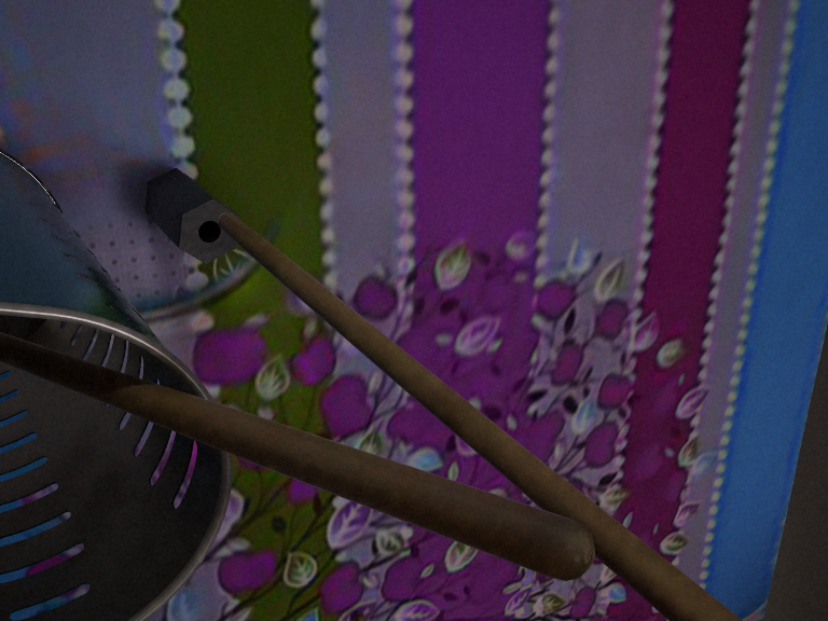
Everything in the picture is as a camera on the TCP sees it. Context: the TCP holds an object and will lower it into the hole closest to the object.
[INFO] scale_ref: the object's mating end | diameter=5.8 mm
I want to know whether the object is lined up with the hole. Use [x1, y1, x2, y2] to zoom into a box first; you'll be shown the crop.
[150, 140, 270, 260]
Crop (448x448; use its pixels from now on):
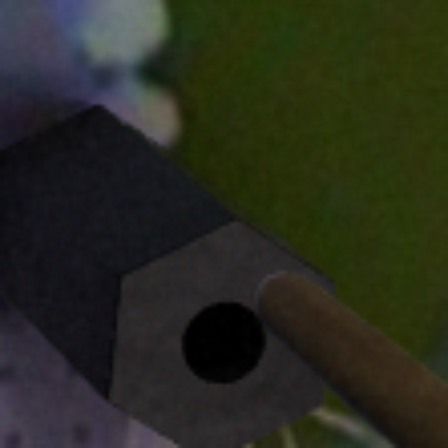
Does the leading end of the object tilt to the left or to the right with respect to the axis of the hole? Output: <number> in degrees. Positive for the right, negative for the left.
-6.1
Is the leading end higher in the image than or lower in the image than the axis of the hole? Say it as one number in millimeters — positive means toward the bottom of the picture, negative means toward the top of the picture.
-9
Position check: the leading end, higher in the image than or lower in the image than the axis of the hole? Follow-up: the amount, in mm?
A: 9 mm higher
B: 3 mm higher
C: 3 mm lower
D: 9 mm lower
A
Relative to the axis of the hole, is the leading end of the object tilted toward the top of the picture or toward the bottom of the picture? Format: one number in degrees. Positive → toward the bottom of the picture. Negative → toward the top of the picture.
-6.3
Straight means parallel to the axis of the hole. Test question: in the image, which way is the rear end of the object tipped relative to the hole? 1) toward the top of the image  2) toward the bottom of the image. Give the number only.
2
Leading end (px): [274, 293]
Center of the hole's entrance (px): [224, 343]
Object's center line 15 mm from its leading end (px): [366, 369]
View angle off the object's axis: 33.6°
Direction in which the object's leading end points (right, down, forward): [-0.58, -0.43, 0.70]
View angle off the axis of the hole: 24.7°
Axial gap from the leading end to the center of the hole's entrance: 15 mm
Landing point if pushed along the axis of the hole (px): [210, 238]
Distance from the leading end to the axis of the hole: 9 mm
